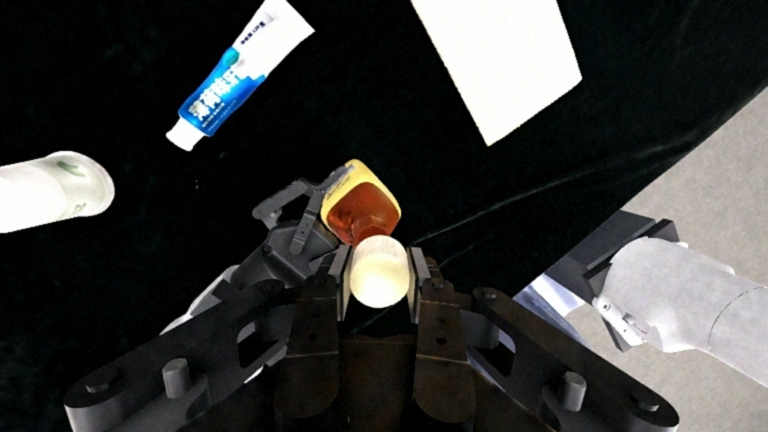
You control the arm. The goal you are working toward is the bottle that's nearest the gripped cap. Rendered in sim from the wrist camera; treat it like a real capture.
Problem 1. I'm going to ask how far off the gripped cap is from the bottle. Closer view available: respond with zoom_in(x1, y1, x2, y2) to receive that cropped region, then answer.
zoom_in(330, 210, 440, 320)
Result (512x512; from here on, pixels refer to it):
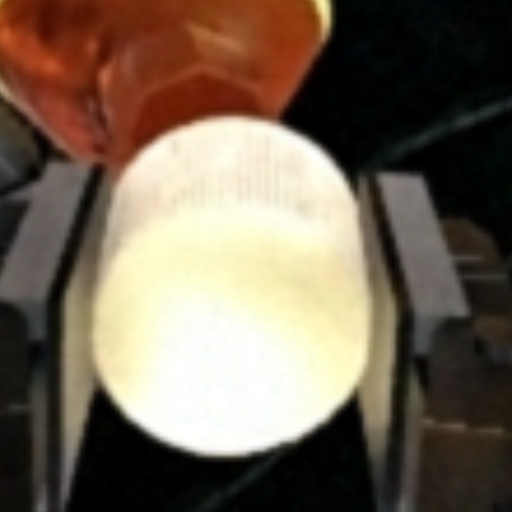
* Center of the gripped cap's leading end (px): [235, 233]
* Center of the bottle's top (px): [201, 144]
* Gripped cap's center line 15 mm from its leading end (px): [233, 291]
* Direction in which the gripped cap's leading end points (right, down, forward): [0.00, -0.28, 0.96]
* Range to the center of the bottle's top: 19.4 cm
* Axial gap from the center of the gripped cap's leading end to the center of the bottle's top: 31.1 mm
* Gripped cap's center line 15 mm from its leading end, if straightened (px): [257, 290]
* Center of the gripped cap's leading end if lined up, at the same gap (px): [235, 236]
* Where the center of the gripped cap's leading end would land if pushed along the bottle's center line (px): [201, 142]

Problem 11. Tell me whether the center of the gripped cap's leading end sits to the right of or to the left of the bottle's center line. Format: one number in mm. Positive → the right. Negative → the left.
0.2

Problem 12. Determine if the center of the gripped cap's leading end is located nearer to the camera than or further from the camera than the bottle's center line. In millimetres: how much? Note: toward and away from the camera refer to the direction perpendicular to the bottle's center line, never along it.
0.3 mm nearer

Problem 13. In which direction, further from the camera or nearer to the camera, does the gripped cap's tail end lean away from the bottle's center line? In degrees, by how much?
3.5° nearer
